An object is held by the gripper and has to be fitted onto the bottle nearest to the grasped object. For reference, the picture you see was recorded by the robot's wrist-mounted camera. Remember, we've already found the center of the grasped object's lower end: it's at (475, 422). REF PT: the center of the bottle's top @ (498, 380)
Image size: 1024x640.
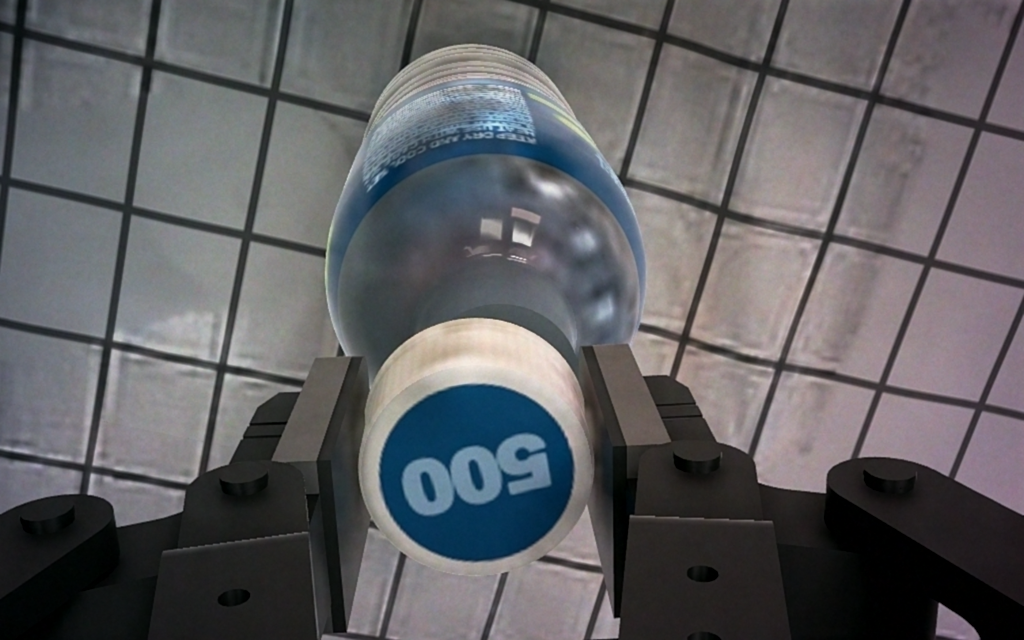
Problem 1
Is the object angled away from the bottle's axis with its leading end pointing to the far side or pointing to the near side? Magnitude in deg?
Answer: Far side, 2°
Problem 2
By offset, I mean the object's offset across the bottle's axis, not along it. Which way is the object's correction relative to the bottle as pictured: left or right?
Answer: Right
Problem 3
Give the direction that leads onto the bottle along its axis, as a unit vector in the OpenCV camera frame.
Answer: [-0.06, -0.34, 0.94]
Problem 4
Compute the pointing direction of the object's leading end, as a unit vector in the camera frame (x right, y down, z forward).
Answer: [-0.04, -0.30, 0.95]
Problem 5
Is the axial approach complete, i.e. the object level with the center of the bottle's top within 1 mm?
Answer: No
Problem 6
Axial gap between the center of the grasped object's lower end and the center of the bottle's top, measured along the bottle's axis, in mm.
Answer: 14.9 mm
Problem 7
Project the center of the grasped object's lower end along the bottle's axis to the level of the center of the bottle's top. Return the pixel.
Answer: (473, 382)
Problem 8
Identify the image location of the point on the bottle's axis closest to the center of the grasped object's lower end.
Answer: (503, 421)
